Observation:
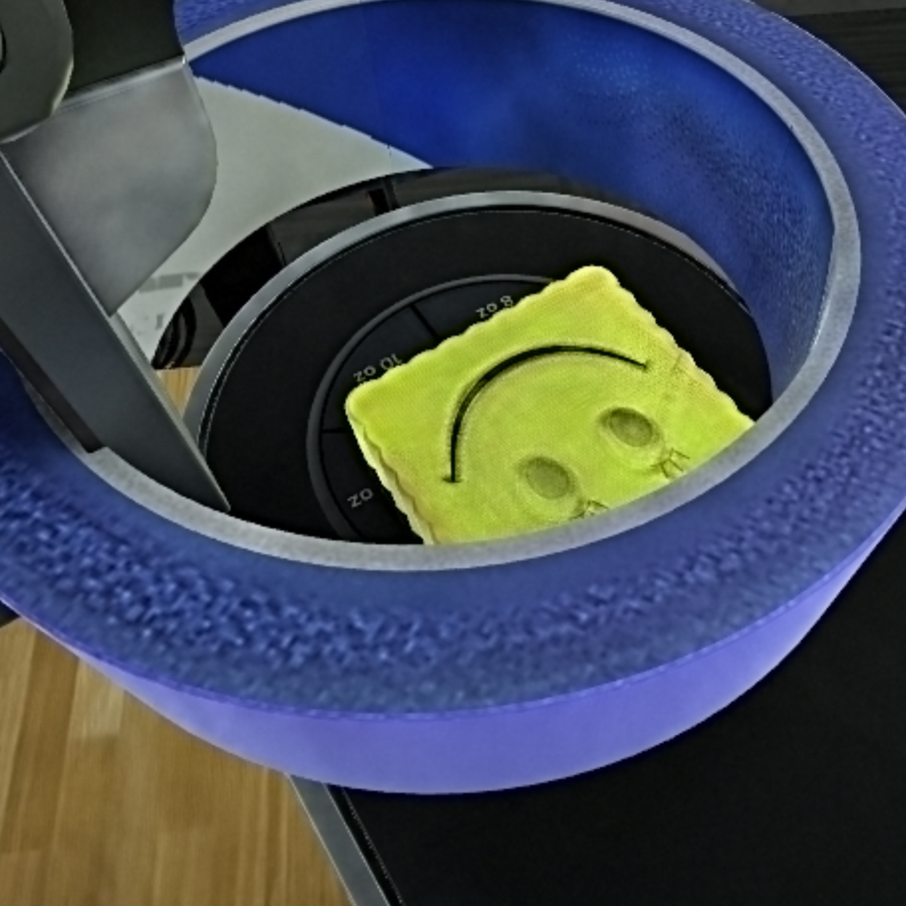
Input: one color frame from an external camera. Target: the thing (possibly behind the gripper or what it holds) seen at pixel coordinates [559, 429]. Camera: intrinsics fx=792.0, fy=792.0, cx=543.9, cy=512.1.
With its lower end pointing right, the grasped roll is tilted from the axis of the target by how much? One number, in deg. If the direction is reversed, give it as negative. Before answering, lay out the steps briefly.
Lower end at (460, 364)
20 mm back along its center line: (444, 234)
If it were straight, that would be at (440, 243)
The difference has a component of 4.0 px right
At about 9.79 px/mm, that's 4.0 / 9.79 = 0.4 mm
Its rear end leans asin(0.4 / 20) = 1° that way, so its lower end points left
Answer: -1

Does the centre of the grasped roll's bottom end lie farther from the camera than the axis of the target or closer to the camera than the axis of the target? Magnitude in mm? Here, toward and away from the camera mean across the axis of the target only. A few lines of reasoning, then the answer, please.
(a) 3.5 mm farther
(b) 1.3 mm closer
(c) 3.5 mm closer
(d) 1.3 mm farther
Lower end at (460, 364), target at (559, 429)
Gap along the axis ≈ 22.1 mm
Pushed straight on, it lands at (476, 455)
Its miss has a component of 19.6 px closer to the camera
Scale that way ≈ 5.66 px/mm
Offset = 19.6 / 5.66 = 3.5 mm
Answer: c

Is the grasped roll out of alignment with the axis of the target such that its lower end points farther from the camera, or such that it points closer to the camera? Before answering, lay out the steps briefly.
Lower end at (460, 364)
20 mm back along its center line: (444, 234)
If it were straight, that would be at (440, 243)
The difference has a component of 9.3 px farther from the camera
At about 7.19 px/mm, that's 9.3 / 7.19 = 1.3 mm
Its rear end leans asin(1.3 / 20) = 4° that way, so its lower end points closer to the camera
Answer: Closer

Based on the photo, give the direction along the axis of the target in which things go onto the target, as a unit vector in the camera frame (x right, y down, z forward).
[0.01, 0.45, 0.89]

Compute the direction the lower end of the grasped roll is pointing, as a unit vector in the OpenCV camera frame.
[-0.01, 0.51, 0.86]
